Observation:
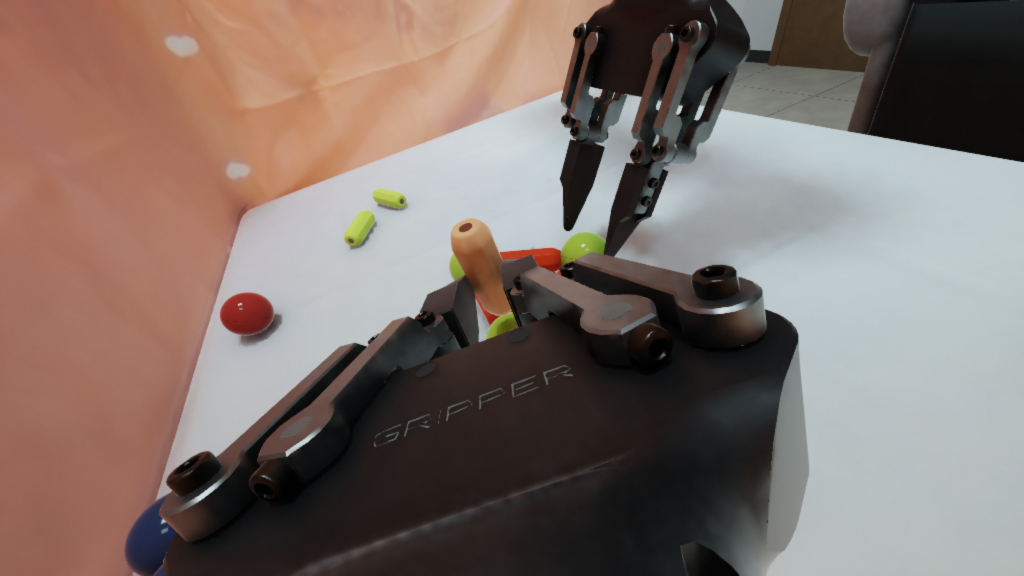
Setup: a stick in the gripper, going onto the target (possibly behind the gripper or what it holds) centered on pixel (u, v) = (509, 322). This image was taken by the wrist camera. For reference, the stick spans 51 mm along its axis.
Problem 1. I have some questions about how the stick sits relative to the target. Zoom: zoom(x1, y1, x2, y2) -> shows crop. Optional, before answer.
zoom(390, 220, 570, 400)
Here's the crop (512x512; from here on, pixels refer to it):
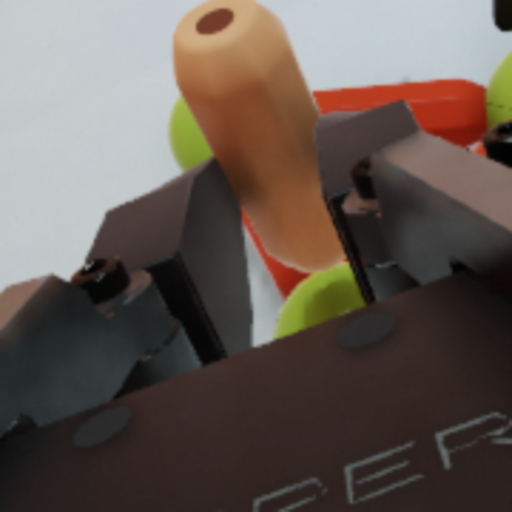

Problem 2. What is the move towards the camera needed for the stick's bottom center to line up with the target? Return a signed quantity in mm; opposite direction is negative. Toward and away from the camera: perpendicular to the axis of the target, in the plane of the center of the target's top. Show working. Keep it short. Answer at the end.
Bottom at (322, 245), target at (339, 290)
Gap along the axis ≈ 15.3 mm
Pushed straight on, it lands at (340, 301)
Its miss has a component of 10.4 px nearer to the camera
Scale that way ≈ 3.86 px/mm
Offset = 10.4 / 3.86 = 2.7 mm
Final answer: -2.7

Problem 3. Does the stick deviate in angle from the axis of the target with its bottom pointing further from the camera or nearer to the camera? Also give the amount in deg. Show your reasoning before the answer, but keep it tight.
If it were straight, the stick would be seen about 46° from end-on
It's seen about 45° from end-on
Its rear end leans 46 - 45 = 1° nearer to the camera, so its bottom points further from the camera
Final answer: further, 1°

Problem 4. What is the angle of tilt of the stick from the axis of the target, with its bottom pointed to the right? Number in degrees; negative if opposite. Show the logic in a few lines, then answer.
Bottom at (322, 245)
50 mm back along its center line: (216, 24)
If it were straight, that would be at (246, 8)
The difference has a component of 33.2 px to the left
At about 6.94 px/mm, that's 33.2 / 6.94 = 4.8 mm
Its rear end leans asin(4.8 / 50) = 6° that way, so its bottom points to the right
Final answer: 6

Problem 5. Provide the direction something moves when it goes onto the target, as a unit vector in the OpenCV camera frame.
[0.20, 0.72, 0.66]

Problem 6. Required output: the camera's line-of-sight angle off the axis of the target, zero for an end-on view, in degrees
43°

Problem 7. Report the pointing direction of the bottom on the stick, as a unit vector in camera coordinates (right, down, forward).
[0.29, 0.67, 0.68]

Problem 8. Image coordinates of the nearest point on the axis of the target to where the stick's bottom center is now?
(322, 235)

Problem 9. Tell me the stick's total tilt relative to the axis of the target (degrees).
6°
